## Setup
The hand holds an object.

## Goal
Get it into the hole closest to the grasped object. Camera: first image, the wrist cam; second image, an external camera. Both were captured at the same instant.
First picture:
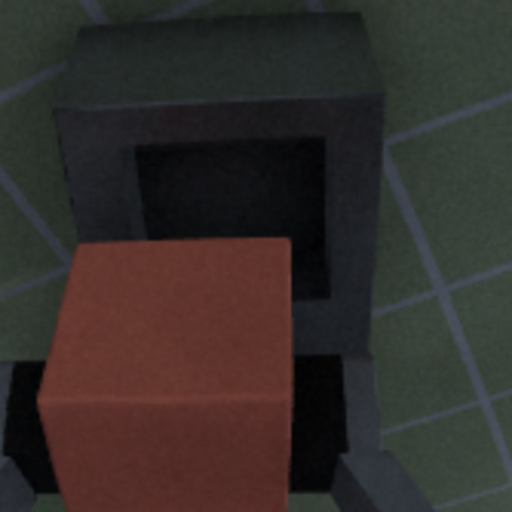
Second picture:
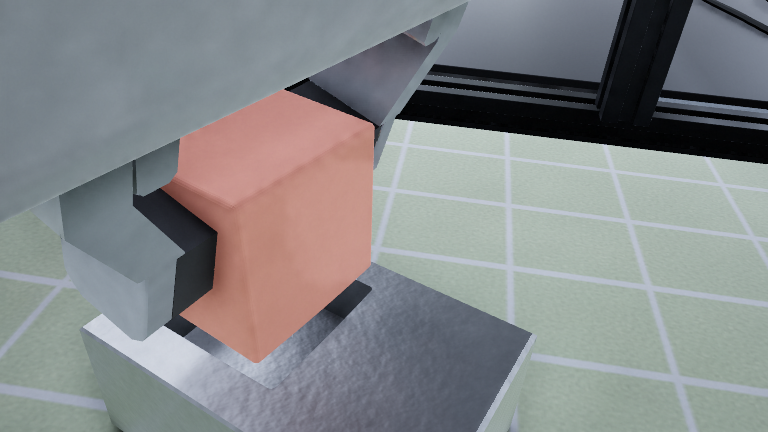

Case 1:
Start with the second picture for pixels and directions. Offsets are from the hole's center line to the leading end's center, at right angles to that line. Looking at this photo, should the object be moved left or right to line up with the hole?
It should be moved right.
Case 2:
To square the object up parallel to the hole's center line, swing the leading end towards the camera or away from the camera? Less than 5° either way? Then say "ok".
ok
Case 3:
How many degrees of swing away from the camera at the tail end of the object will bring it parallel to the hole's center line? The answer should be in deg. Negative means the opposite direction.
1
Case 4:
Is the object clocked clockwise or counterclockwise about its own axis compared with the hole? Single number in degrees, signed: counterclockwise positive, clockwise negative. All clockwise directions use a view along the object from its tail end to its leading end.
-2
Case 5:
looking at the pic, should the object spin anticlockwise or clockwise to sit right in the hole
anticlockwise
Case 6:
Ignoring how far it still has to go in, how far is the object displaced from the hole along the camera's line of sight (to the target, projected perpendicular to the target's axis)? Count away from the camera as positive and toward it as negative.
-9.6 mm
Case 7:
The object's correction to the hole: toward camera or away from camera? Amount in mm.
Away from camera, 9.6 mm.
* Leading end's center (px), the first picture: (187, 316)
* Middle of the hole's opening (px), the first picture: (232, 227)
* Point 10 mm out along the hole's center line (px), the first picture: (232, 263)
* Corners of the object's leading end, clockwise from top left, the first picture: (75, 238), (290, 236), (284, 383), (102, 383)
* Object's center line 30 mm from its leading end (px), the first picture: (178, 458)
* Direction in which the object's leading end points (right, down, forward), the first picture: [0.04, -0.69, 0.72]
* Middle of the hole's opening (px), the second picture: (263, 300)
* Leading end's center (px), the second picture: (252, 272)
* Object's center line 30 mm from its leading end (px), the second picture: (241, 143)
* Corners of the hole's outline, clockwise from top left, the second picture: (143, 313), (255, 232), (374, 288), (273, 392)
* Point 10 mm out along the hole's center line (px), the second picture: (260, 267)
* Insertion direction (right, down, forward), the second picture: [-0.06, 0.81, 0.58]
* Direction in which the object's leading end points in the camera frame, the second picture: [-0.07, 0.80, 0.60]
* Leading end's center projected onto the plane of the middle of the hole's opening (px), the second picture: (258, 331)
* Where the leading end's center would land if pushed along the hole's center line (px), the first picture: (191, 253)
